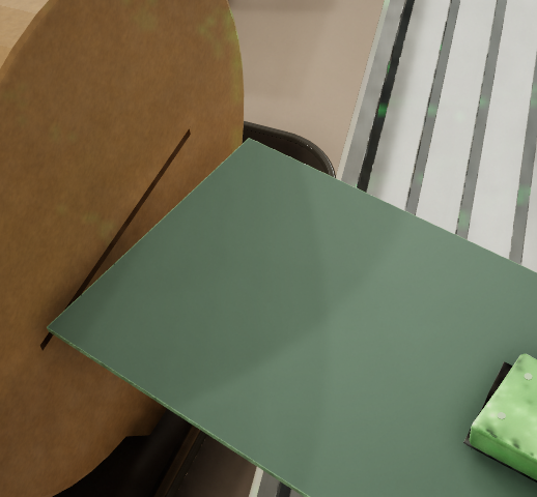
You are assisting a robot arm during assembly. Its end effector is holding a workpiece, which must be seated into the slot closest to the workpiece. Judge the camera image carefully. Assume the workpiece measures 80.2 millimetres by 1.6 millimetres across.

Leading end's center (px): (155,227)

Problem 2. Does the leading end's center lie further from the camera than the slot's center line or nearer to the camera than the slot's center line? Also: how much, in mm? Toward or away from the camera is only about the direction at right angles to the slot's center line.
4.6 mm nearer

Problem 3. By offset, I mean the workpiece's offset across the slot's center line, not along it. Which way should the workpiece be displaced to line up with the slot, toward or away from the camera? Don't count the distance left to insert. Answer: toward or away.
away

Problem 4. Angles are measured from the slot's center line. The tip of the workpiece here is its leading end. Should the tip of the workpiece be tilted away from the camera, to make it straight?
No
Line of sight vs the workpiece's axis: 57°
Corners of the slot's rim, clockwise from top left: (189,128), (190,134), (42,351), (39,345)
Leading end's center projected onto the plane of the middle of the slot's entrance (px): (118,215)
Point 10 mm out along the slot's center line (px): (153,241)

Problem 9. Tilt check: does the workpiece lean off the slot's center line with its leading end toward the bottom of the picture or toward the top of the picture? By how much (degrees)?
10° up

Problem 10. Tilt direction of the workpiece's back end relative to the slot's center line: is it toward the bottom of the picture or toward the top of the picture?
Down
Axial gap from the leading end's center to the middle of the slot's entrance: 11.4 mm
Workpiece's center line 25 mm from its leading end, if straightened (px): (240,253)
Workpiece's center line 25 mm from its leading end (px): (229,267)
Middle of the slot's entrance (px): (121,231)

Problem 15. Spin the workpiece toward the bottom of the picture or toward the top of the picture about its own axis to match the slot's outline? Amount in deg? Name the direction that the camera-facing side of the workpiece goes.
2° down
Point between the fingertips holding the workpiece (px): (489,409)
